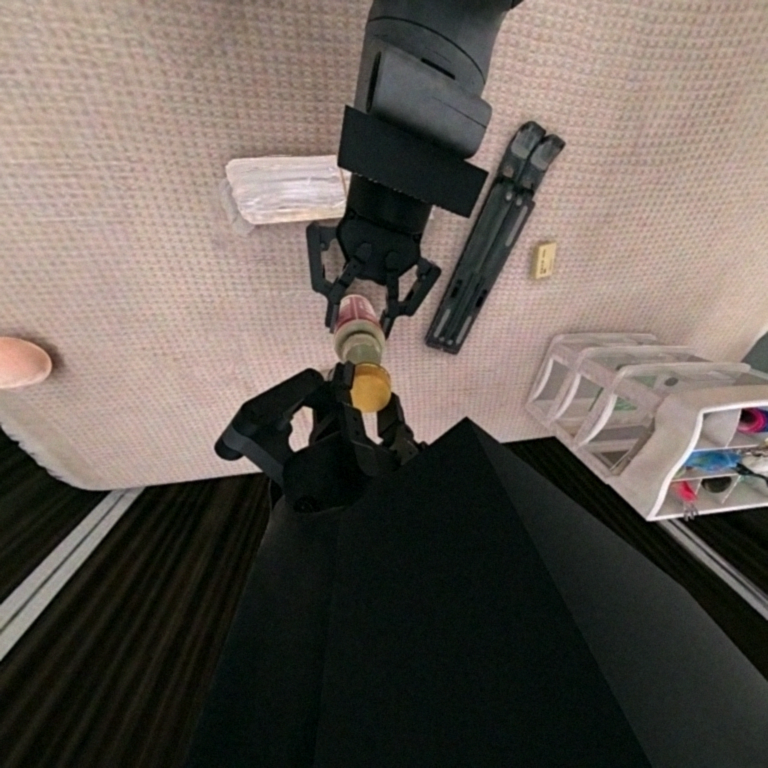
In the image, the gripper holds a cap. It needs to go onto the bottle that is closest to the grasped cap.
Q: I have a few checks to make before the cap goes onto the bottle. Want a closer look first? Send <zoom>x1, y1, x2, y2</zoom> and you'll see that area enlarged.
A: <zoom>310, 320, 410, 420</zoom>
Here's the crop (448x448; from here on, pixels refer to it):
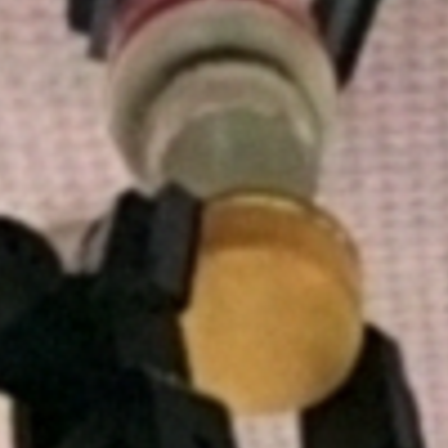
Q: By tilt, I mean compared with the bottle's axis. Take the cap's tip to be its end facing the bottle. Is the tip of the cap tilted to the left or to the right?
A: The tip is tilted to the right.
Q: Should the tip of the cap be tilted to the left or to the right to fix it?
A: The tip should be tilted to the left.
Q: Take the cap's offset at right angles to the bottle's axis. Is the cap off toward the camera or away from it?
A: away
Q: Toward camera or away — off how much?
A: 11.2 mm away from the camera.
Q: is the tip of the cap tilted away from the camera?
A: no
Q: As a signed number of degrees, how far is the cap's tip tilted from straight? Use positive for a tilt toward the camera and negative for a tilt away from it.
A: +5°
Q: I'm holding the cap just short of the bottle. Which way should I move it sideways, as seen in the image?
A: Left.
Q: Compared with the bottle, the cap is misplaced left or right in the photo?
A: Right
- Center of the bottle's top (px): (234, 182)
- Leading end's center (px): (259, 278)
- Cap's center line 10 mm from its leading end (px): (254, 310)
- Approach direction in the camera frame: [-0.13, -0.51, 0.85]
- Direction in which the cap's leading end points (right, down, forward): [0.03, -0.59, 0.80]
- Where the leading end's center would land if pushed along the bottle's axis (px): (251, 230)
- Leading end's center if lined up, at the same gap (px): (241, 227)
